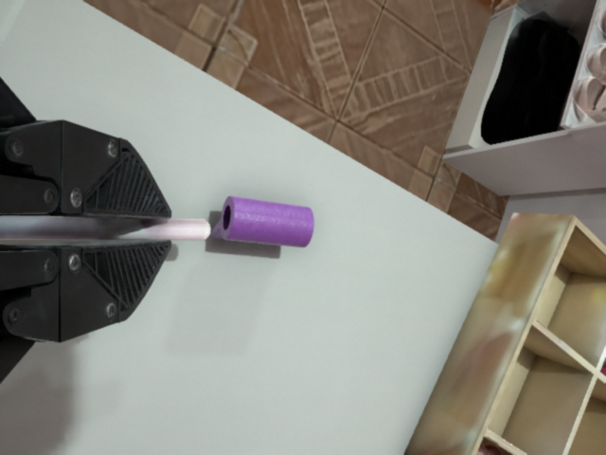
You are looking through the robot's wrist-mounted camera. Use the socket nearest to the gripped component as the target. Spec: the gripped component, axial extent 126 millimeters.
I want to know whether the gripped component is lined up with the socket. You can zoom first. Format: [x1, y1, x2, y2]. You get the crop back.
[130, 150, 280, 300]
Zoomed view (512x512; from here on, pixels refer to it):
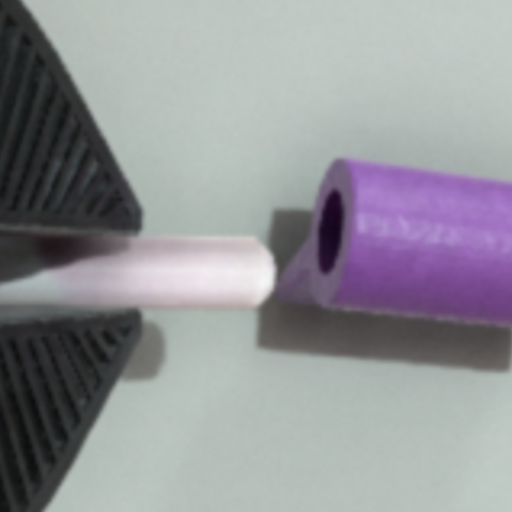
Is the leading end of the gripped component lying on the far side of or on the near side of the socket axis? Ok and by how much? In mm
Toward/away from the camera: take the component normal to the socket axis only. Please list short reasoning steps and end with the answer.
Leading end at (270, 273), socket at (330, 231)
Gap along the axis ≈ 12.9 mm
Pushed straight in, it lands at (367, 284)
Its miss has a component of 43.3 px to the near side
Scale that way ≈ 2.14 px/mm
Offset = 43.3 / 2.14 = 20.2 mm
Final answer: 20.2 mm to the near side
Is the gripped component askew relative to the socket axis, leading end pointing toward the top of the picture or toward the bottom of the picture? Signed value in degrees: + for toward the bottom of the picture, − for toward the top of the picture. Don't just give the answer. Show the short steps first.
Leading end at (270, 273)
30 mm back along its center line: (21, 270)
If it were straight, that would be at (22, 246)
The difference has a component of 24.6 px toward the bottom of the picture
At about 8.47 px/mm, that's 24.6 / 8.47 = 2.9 mm
Its back end leans asin(2.9 / 30) = 6° that way, so its leading end points toward the top of the picture
Final answer: -6
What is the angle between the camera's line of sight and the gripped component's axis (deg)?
76
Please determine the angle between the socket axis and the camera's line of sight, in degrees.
74
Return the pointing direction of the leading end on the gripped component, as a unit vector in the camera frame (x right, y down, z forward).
[0.90, 0.01, 0.43]
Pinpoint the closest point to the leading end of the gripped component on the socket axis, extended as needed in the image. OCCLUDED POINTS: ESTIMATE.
(239, 220)
